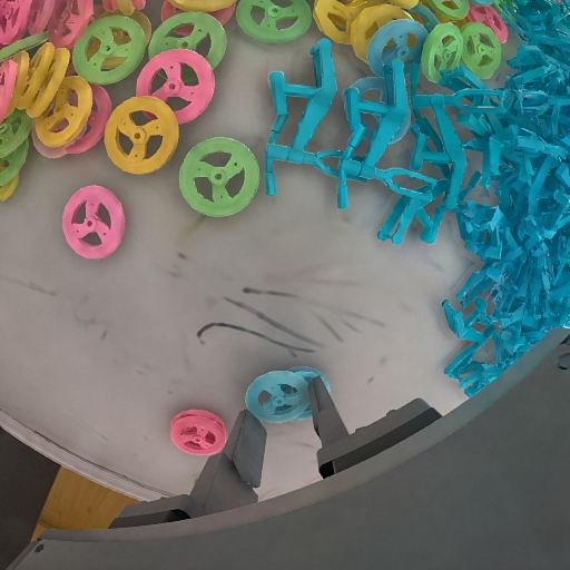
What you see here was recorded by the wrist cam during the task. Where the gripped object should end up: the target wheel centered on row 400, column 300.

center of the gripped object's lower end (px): [278, 394]
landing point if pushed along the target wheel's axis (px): [277, 393]
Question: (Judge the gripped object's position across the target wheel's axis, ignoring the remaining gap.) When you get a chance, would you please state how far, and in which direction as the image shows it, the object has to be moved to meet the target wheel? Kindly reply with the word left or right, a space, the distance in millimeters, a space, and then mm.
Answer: right 10 mm
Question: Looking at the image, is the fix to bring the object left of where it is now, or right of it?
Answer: The fix is to bring it right.
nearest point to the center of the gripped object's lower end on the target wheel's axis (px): [301, 401]
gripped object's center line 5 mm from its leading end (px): [279, 401]
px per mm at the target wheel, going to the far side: 1.5
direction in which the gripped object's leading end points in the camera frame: [-0.14, -0.32, 0.94]
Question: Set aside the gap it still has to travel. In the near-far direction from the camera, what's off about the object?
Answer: It's too near the camera.
